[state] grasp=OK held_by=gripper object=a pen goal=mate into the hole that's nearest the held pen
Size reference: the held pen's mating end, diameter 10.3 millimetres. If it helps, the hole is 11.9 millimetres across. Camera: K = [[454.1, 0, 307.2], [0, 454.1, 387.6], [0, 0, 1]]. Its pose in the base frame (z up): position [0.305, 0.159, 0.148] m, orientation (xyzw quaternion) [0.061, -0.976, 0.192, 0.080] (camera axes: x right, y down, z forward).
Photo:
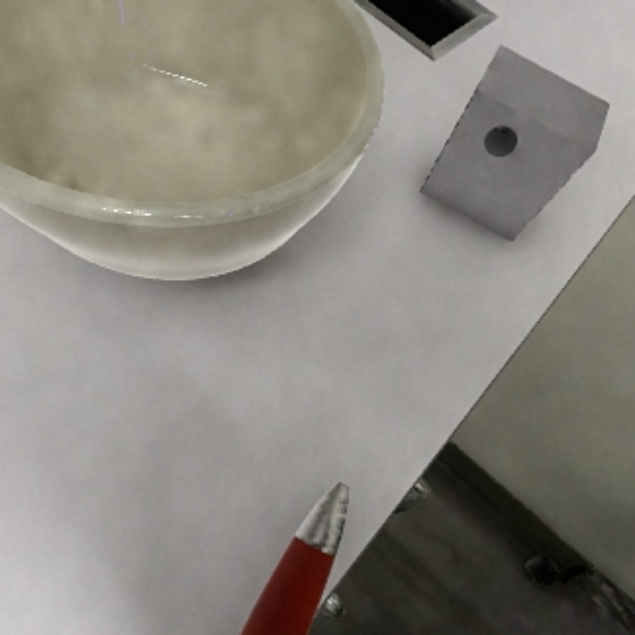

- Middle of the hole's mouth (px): [500, 141]
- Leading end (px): [343, 484]
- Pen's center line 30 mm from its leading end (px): [283, 612]
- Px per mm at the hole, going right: 2.7
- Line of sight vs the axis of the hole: 32 deg
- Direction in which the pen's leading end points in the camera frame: [0.44, -0.87, 0.20]
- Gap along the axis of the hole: 149.1 mm
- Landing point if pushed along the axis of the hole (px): [511, 118]
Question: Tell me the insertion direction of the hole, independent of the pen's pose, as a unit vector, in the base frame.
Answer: [-0.36, -0.93, 0.00]
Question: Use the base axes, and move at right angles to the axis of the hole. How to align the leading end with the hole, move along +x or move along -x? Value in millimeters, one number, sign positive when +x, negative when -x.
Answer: -1.2
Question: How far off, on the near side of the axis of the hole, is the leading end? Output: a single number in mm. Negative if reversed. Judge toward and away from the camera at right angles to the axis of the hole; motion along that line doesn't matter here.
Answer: 9.1
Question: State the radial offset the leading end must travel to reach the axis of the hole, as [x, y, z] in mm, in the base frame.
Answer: [-1.2, 0.5, -9.0]
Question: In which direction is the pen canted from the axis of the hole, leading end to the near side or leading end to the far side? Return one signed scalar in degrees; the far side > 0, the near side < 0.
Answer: -12
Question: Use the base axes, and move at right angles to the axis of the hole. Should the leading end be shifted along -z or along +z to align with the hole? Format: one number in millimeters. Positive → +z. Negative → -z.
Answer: -9.0
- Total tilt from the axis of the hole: 12 deg
